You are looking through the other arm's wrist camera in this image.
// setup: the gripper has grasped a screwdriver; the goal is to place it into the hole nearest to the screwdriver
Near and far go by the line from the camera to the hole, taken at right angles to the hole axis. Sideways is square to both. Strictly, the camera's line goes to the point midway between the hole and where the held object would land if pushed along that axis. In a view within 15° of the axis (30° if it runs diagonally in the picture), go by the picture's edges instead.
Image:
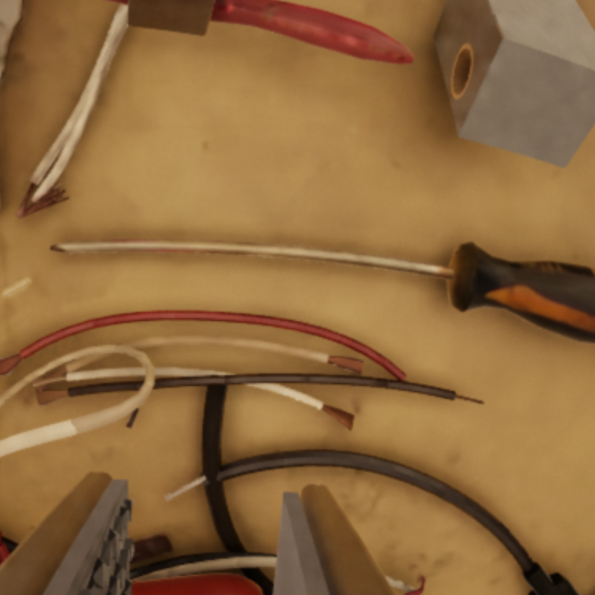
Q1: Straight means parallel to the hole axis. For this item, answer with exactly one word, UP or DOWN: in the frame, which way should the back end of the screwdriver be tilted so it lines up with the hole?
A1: DOWN
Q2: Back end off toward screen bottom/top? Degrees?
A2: Toward screen top, 9.5°
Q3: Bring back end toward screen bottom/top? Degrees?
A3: Toward screen bottom, 9.5°
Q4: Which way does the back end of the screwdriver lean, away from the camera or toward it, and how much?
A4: Toward the camera, 3.8 degrees.
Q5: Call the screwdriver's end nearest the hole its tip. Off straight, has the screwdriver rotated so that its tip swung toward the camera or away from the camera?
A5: Away from the camera
